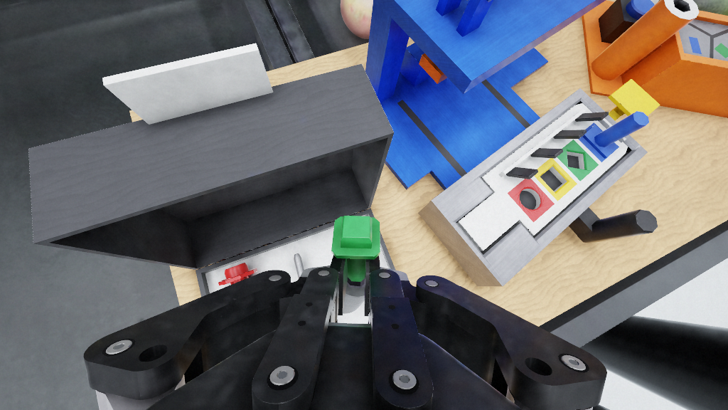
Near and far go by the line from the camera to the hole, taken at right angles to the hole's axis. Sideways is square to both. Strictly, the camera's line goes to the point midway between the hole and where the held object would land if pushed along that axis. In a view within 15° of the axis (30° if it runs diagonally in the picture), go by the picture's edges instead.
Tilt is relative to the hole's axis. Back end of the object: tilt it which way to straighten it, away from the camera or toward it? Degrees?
Toward the camera, 1.6°
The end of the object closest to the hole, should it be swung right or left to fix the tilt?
It should be swung left.
